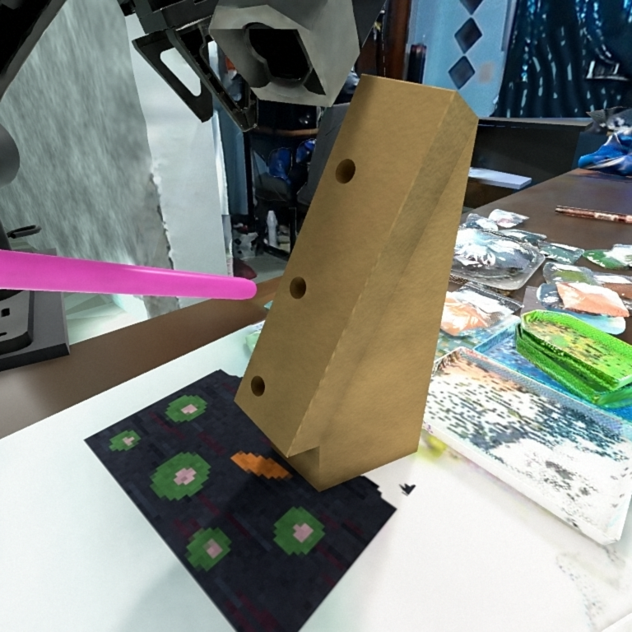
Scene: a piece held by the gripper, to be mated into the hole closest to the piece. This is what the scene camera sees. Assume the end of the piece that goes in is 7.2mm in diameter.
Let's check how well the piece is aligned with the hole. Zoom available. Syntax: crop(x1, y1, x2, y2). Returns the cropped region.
crop(130, 220, 310, 400)
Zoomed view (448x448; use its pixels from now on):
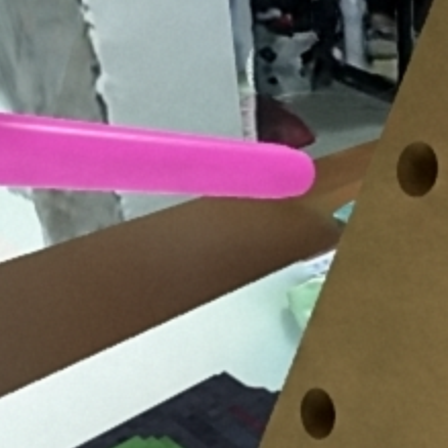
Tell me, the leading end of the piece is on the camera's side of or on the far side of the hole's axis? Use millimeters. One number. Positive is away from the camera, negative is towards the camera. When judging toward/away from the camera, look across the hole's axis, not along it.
0.2
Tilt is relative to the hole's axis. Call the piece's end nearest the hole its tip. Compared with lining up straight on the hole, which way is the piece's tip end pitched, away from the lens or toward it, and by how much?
Away from the lens, 10°
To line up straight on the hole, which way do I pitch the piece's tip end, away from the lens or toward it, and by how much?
Toward the lens, 10°
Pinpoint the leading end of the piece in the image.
[297, 173]
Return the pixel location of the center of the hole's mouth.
[417, 169]
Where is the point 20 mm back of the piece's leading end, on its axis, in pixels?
[191, 164]
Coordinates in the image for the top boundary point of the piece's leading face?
[299, 149]
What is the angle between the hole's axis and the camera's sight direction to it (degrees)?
42
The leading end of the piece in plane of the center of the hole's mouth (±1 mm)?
No
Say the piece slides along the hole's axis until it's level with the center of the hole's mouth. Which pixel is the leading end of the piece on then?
[414, 184]
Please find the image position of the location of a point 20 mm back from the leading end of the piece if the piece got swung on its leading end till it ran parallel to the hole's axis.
[172, 161]
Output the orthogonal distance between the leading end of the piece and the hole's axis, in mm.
2.4
